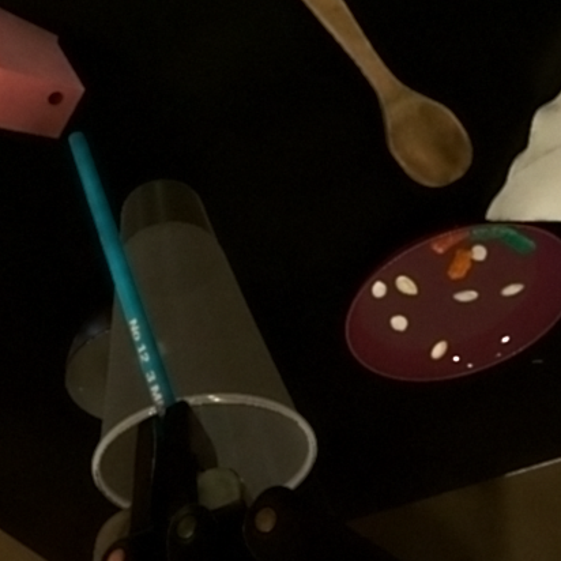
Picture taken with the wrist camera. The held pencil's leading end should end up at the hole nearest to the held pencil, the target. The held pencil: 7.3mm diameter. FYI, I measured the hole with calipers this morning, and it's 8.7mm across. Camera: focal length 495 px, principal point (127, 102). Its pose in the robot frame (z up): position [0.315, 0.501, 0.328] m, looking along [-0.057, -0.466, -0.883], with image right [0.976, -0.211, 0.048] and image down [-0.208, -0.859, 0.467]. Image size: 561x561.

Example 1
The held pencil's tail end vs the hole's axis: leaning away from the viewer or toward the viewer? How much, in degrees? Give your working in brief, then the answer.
Leading end at (76, 136)
50 mm back along its center line: (107, 228)
If it were straight, that would be at (115, 214)
The difference has a component of 10.9 px away from the viewer
At about 1.48 px/mm, that's 10.9 / 1.48 = 7.4 mm
Its tail end leans asin(7.4 / 50) = 9° that way, so its leading end points toward the viewer
So: Away, 9 degrees
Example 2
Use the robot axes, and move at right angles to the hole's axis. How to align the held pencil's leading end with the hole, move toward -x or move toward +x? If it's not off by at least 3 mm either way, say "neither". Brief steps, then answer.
Move to the right ≈ -0.5 mm, along [0.95, 0.14, -0.28]
Move away from the viewer ≈ -1.6 mm, along [0.07, -0.96, -0.26]
x: -0.5 × 0.95 + -1.6 × 0.07 = -0.6 mm
So: neither
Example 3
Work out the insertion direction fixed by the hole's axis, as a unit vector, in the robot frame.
[-0.30, 0.23, -0.92]
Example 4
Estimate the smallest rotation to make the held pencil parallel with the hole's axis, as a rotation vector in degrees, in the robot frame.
[-8, 5, 4]
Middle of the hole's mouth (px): (55, 98)
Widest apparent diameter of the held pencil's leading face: 16 px
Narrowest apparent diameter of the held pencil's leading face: 9 px
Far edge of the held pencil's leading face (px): (78, 140)
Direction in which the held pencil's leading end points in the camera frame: [-0.32, -0.71, 0.63]
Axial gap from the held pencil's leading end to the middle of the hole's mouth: 30.0 mm
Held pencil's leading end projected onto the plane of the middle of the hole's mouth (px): (57, 100)
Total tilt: 11 degrees
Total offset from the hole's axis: 1.7 mm
